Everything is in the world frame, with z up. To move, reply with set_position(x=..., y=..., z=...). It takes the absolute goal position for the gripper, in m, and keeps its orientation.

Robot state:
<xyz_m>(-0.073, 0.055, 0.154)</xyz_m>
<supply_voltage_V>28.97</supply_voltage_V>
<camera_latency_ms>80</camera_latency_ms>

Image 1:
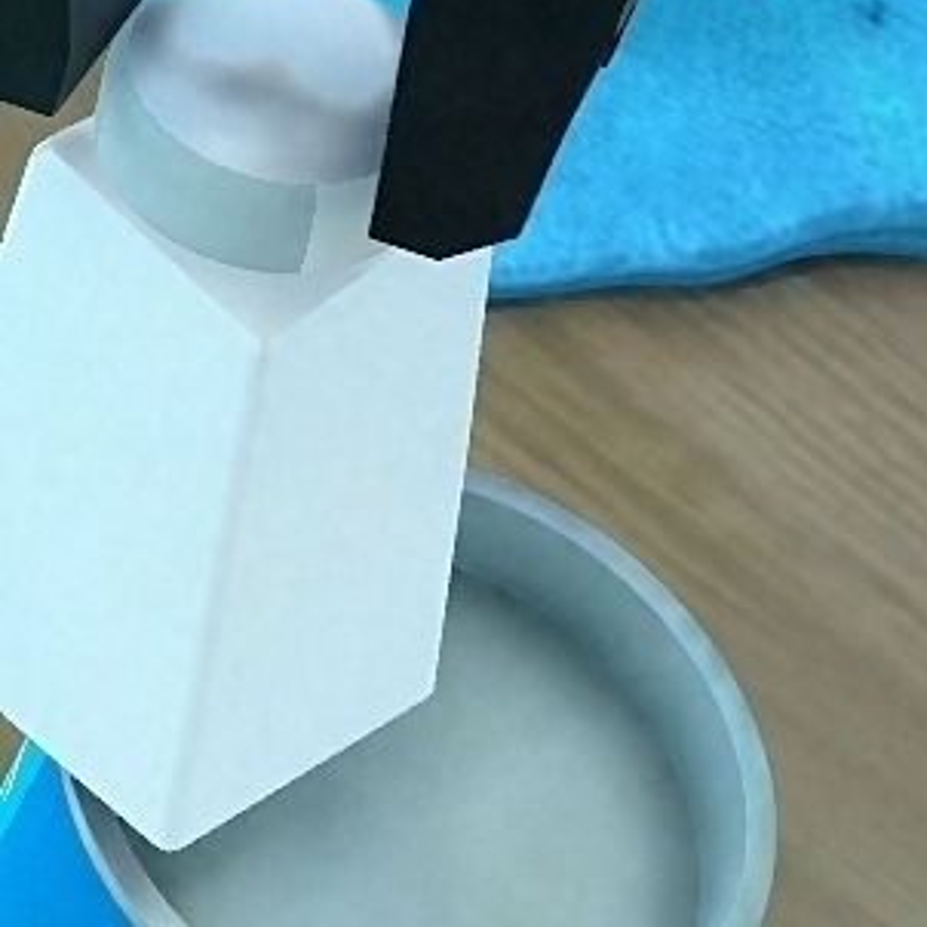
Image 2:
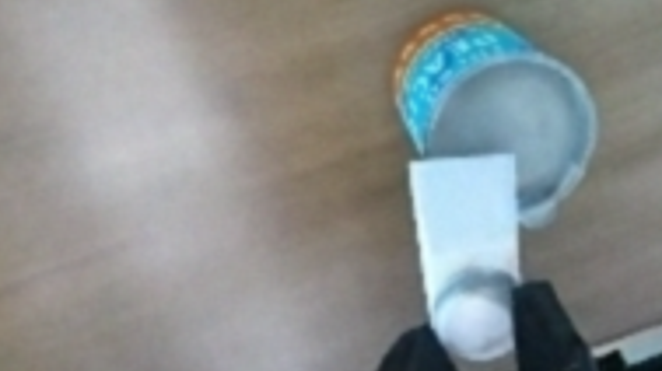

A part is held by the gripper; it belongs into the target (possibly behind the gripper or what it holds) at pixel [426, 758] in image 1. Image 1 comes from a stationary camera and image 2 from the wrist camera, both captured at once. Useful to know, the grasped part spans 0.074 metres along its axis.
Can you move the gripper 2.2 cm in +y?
set_position(x=-0.073, y=0.077, z=0.154)
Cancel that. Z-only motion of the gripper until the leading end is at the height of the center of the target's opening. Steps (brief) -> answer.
Now at (-0.073, 0.055, 0.154)
Move by (0.000, 0.000, -0.005)
x: -0.073 + 0.000 = -0.073
y: 0.055 + 0.000 = 0.055
z: 0.154 - 0.005 = 0.149
Answer: set_position(x=-0.073, y=0.055, z=0.149)
